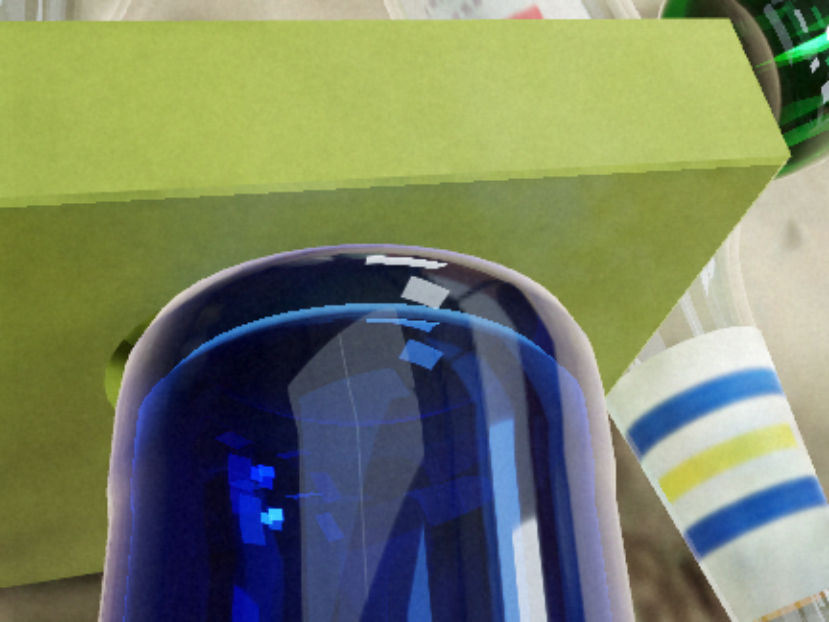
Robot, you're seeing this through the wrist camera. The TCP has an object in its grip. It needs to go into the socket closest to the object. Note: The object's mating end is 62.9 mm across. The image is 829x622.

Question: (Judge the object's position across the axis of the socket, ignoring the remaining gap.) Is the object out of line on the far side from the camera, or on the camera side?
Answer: On the camera side, 15 mm.
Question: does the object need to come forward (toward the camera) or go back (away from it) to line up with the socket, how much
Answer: back, 15 mm
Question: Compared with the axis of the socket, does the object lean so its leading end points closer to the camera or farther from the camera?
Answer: farther
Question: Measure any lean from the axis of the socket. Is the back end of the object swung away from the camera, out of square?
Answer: No
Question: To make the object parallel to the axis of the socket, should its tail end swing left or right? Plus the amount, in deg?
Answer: right, 8.4°
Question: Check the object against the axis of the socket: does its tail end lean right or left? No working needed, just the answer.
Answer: left
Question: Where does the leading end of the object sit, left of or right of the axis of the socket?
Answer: right
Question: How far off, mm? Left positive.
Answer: -5 mm
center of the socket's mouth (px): [331, 366]
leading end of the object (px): [365, 348]
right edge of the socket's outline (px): [537, 327]
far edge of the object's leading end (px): [376, 427]
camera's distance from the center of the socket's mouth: 15.4 cm
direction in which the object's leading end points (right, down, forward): [-0.09, -0.87, 0.48]
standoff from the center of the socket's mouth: 5 mm
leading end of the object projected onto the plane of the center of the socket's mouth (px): [359, 313]
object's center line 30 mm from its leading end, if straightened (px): [407, 560]
